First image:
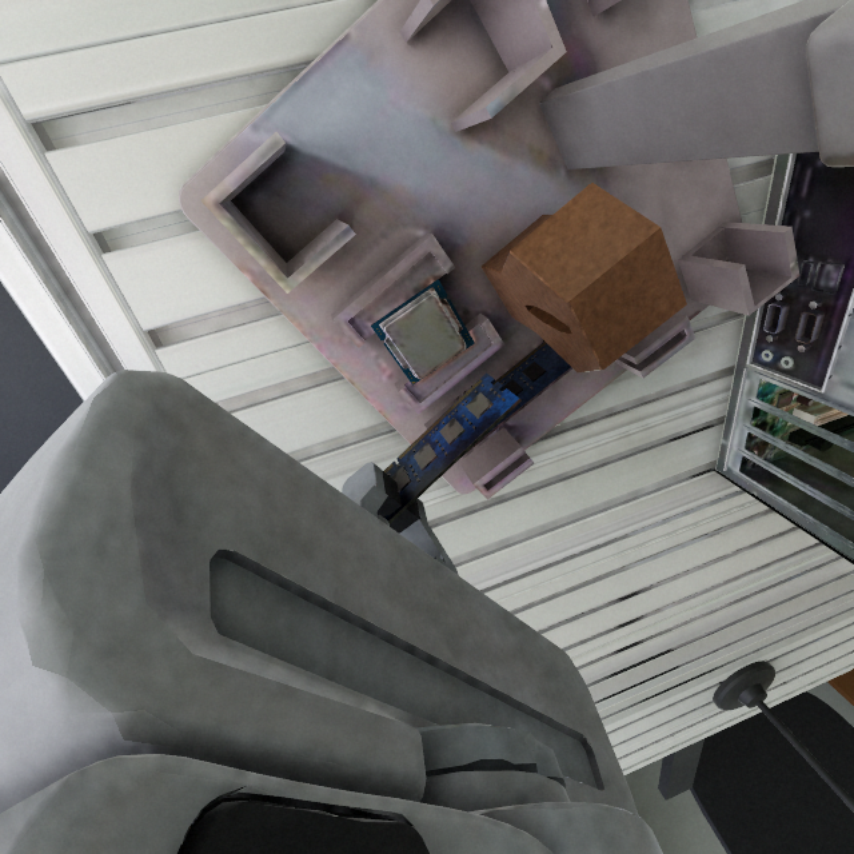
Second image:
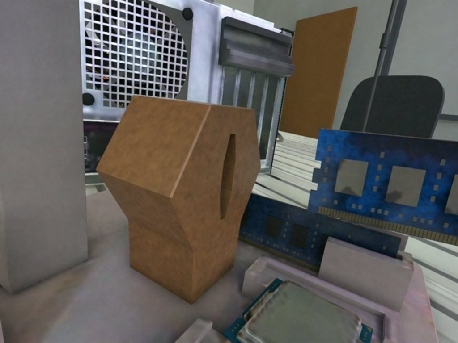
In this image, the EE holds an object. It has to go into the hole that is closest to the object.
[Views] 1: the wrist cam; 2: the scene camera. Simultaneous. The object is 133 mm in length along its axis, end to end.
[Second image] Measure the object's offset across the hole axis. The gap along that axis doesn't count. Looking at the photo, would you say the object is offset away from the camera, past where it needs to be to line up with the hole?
Yes
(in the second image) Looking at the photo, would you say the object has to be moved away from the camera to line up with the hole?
No
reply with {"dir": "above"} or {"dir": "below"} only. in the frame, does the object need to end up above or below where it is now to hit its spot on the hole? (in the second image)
{"dir": "below"}
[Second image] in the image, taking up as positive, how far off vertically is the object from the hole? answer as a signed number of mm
+10.8 mm
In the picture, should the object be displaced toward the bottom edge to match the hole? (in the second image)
Yes
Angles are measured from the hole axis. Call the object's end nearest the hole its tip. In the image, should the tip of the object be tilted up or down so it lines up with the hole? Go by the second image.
up
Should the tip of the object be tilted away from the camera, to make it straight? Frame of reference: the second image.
Yes
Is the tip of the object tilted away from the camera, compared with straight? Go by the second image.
No
